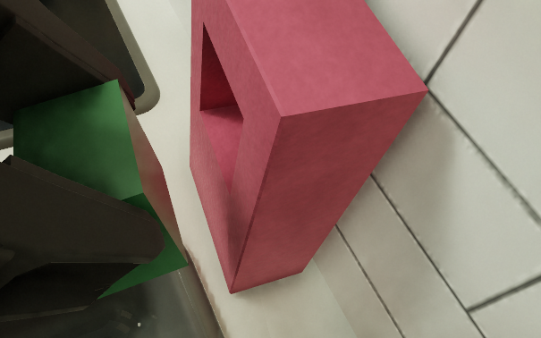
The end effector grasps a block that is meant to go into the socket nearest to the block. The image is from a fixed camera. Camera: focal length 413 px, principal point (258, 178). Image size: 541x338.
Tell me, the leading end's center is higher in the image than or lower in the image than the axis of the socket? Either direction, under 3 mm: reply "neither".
Lower

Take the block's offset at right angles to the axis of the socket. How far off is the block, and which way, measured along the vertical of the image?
14.2 mm toward the bottom

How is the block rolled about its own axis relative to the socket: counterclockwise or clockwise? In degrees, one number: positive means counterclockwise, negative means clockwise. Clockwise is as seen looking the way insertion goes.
6.5

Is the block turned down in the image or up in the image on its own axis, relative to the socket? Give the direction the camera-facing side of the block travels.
Up

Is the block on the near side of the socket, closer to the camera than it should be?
Yes

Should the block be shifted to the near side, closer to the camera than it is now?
No

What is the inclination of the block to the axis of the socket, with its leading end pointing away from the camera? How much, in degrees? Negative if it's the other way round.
-10.0

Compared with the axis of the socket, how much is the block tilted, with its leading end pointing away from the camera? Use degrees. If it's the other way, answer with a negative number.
-10.0

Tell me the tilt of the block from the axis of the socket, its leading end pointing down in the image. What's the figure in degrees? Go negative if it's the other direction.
-7.9

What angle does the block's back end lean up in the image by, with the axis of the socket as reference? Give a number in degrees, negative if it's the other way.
-7.9
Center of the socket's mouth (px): (217, 114)
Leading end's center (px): (155, 177)
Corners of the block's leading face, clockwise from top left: (117, 78), (162, 167), (188, 265), (143, 192)
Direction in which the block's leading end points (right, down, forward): [0.94, -0.33, 0.11]
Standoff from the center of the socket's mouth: 23.5 mm
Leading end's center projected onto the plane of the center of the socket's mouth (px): (239, 159)
